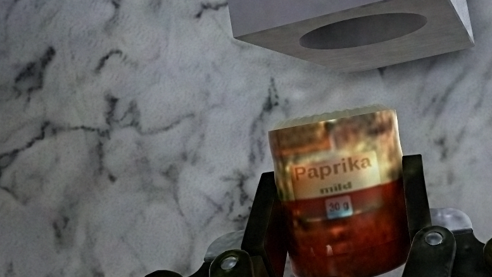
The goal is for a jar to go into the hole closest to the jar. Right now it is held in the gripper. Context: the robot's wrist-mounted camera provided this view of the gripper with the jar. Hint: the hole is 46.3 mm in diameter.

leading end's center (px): (330, 111)
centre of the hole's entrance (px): (363, 32)
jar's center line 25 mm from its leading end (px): (342, 181)
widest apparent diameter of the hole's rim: 131 px
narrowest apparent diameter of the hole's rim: 29 px
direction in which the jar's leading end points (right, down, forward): [-0.18, -0.98, 0.01]
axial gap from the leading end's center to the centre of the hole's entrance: 25.8 mm
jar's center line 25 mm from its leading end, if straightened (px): (342, 182)
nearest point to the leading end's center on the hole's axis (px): (376, 103)
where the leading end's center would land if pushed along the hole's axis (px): (318, 40)

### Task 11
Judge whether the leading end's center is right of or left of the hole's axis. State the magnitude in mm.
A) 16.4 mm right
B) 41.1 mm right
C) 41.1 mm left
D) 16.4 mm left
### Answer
D

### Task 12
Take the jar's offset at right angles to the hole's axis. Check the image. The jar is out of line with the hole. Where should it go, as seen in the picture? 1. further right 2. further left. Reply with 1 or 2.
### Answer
1

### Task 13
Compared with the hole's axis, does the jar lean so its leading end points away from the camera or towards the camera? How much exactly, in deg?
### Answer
3° towards

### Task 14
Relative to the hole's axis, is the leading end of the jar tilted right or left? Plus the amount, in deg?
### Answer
0°

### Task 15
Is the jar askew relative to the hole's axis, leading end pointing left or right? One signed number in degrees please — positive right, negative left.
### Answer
0
